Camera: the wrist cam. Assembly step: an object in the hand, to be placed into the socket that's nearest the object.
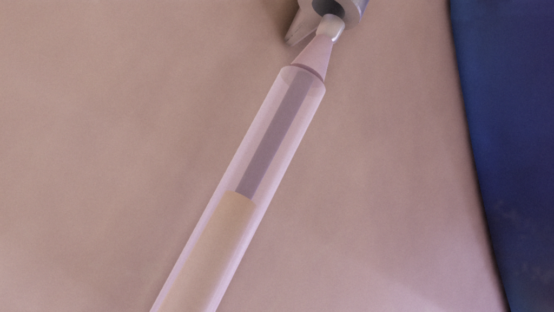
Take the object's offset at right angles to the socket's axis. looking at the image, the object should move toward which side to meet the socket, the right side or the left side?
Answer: the left side
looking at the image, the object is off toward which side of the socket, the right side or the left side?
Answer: the right side
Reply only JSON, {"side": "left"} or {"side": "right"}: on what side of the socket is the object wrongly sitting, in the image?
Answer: {"side": "right"}
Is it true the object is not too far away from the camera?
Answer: No
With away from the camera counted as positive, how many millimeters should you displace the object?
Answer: -2.1 mm
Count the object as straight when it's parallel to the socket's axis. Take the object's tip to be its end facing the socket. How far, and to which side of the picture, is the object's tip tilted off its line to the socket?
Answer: 2° to the right
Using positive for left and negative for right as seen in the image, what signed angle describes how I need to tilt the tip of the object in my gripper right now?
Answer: 2°
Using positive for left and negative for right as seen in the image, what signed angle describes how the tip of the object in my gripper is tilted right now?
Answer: -2°
